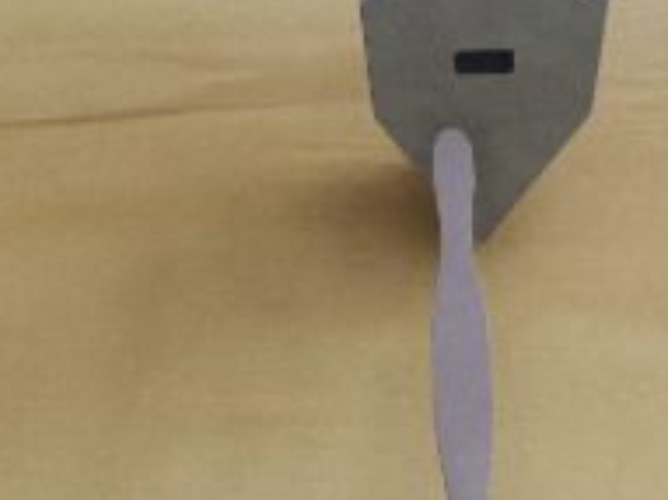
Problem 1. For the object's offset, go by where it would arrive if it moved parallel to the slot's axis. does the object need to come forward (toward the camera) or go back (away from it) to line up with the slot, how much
forward, 4.0 mm
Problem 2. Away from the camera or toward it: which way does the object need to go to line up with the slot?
toward
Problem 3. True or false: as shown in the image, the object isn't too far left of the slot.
False
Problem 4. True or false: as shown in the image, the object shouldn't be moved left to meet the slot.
True
